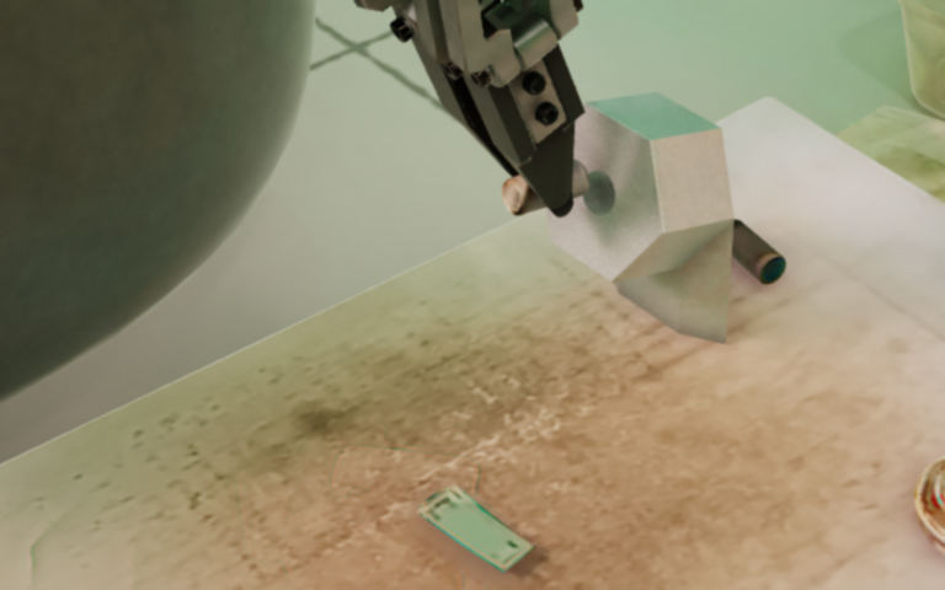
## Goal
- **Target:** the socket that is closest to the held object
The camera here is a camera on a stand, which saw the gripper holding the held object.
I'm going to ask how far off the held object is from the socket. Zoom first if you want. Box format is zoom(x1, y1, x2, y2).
zoom(490, 90, 650, 250)
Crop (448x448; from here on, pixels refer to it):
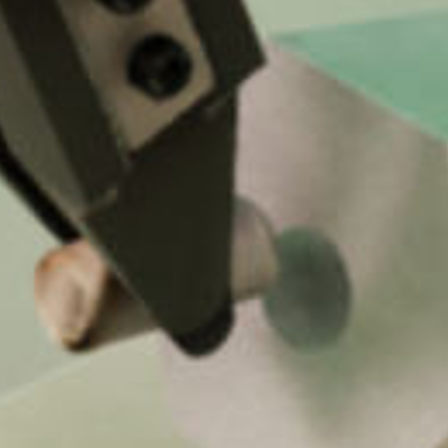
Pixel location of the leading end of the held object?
x=247, y=245
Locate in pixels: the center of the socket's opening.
x=305, y=290
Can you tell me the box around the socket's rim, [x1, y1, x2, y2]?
[259, 227, 351, 352]
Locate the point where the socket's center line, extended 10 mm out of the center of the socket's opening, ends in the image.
x=228, y=304
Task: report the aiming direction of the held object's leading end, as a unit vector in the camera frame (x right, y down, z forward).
[0.81, -0.28, 0.52]
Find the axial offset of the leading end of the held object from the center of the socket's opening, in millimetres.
6.4
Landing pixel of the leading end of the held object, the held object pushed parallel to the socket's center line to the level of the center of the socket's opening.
x=297, y=236
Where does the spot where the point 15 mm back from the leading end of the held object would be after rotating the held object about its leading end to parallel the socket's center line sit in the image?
x=129, y=266
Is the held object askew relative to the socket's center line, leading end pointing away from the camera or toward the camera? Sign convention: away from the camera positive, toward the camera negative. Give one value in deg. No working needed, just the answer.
-10
